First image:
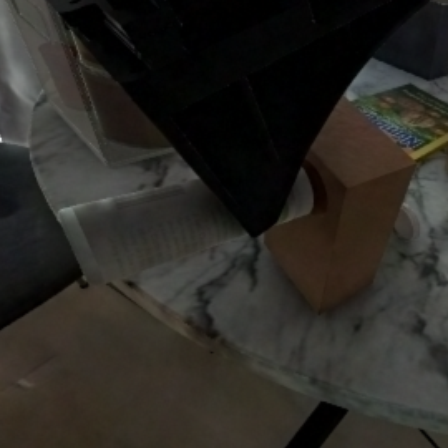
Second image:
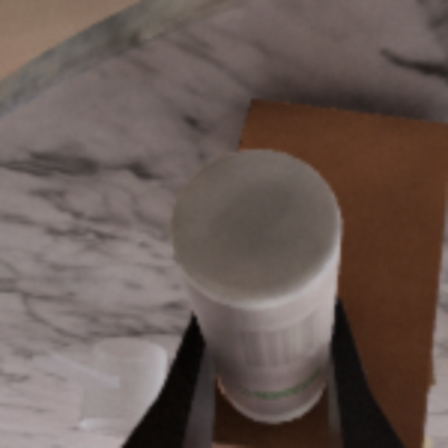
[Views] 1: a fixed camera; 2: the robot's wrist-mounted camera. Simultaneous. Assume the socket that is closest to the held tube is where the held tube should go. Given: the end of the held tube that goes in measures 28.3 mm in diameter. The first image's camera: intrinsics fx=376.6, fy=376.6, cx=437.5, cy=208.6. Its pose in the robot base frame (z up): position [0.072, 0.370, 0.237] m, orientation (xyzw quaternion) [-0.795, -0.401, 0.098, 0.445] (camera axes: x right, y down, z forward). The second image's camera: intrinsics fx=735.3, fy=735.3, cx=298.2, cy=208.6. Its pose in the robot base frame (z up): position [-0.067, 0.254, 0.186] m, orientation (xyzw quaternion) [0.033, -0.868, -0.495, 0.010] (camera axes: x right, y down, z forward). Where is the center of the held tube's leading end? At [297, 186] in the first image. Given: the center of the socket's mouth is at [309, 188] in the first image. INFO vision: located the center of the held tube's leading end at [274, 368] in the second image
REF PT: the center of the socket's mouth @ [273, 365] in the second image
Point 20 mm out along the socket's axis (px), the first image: [271, 201]
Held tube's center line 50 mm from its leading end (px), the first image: [180, 220]
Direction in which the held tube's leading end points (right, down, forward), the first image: [0.67, -0.30, 0.68]
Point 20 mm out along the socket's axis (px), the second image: [269, 338]
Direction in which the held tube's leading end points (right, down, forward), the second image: [0.01, 0.49, 0.87]
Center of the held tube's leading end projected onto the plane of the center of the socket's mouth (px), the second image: [275, 375]
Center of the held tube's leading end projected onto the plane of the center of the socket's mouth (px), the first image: [308, 183]
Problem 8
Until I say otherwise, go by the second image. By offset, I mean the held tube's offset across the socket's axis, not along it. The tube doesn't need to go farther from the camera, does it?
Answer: Yes, it does.
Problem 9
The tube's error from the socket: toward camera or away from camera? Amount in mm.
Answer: Toward camera, 3 mm.
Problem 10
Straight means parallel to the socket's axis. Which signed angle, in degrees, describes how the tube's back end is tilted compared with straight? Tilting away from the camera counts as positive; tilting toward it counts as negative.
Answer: -2°
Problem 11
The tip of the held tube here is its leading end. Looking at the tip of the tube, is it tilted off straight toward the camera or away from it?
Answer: Away
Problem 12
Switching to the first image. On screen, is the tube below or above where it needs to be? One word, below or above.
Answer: above
